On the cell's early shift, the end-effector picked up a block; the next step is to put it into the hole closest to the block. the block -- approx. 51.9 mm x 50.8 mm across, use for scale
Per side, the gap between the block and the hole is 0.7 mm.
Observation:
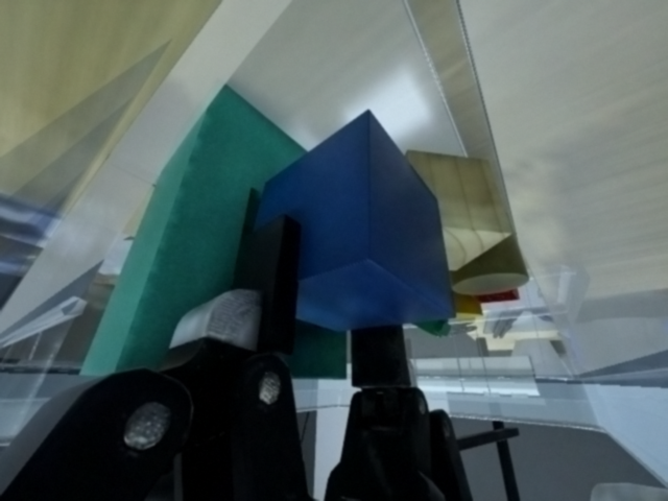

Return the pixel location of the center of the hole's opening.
(293, 262)
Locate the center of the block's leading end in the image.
(302, 260)
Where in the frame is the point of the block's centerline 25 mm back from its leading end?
(348, 243)
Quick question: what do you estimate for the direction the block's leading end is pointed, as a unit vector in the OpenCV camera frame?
[-0.76, 0.27, 0.60]
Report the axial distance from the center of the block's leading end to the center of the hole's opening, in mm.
6.3
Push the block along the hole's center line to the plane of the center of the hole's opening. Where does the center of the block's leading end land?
(293, 263)
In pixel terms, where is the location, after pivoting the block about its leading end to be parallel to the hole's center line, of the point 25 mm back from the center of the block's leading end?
(348, 243)
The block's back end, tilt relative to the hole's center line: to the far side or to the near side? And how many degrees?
0°
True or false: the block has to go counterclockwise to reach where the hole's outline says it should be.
True.
